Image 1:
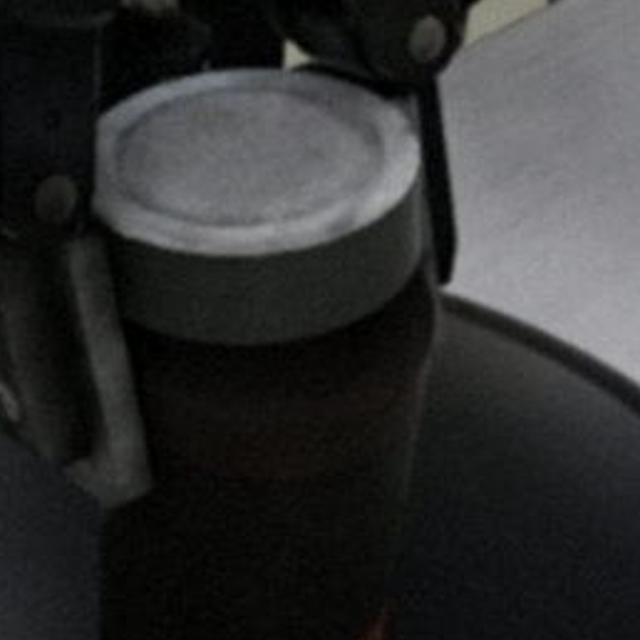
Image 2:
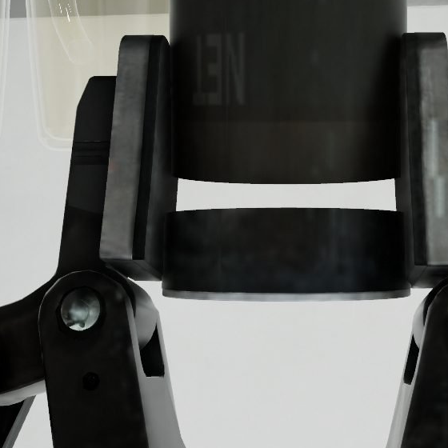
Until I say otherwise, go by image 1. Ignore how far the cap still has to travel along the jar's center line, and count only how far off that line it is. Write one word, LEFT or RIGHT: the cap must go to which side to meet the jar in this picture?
RIGHT

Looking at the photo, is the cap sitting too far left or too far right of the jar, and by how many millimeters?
Too far left, 2.9 mm

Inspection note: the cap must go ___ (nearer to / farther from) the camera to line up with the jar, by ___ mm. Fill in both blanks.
Nearer to, 3.0 mm

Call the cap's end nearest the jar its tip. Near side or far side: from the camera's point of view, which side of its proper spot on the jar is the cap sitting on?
Far side

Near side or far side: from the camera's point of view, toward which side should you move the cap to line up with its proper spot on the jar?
Near side

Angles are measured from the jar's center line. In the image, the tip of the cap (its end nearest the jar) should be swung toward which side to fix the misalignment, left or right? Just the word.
left

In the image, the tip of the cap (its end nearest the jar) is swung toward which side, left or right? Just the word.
right

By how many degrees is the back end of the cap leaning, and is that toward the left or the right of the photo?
7°, toward the left.

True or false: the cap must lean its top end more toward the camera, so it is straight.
True

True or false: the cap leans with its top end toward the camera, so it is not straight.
False
